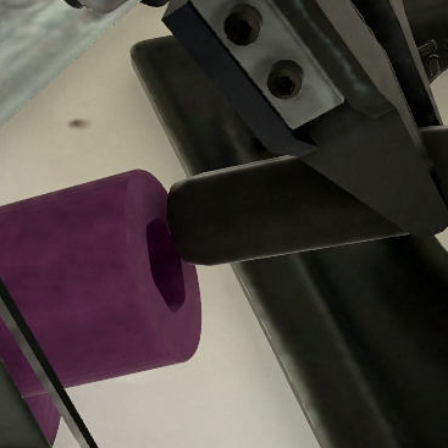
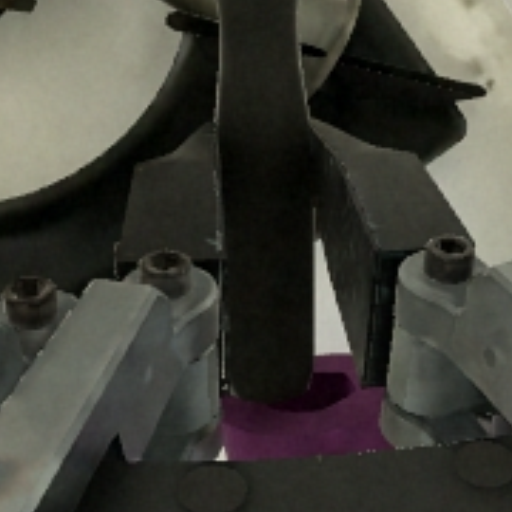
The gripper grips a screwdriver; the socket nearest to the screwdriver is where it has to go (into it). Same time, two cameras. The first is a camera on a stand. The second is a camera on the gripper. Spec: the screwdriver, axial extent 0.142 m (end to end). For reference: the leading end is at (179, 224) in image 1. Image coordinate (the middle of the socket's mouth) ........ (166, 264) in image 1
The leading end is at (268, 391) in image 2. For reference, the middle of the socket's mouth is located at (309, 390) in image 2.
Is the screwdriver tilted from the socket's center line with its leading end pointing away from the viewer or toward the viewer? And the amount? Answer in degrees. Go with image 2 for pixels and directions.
Away, 1°
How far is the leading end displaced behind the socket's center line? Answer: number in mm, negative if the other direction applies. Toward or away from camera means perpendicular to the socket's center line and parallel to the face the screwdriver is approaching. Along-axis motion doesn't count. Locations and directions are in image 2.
-3.1
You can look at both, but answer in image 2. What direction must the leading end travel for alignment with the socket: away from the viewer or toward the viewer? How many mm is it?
Away, 3.1 mm
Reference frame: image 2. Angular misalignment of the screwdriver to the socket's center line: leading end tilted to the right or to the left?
Left
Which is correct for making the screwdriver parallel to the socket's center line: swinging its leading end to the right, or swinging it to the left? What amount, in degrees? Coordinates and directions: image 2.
Right, 8°
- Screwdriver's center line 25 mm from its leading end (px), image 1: (299, 202)
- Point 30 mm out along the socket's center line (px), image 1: (316, 227)
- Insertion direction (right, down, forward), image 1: [-0.95, 0.22, 0.22]
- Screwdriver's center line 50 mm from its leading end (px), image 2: (262, 138)
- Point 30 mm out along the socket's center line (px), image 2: (286, 251)
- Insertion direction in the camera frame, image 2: [0.17, 0.98, 0.04]
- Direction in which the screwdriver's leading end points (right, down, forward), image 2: [0.03, 1.00, 0.06]
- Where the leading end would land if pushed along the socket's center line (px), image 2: (270, 404)
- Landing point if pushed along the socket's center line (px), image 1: (165, 227)
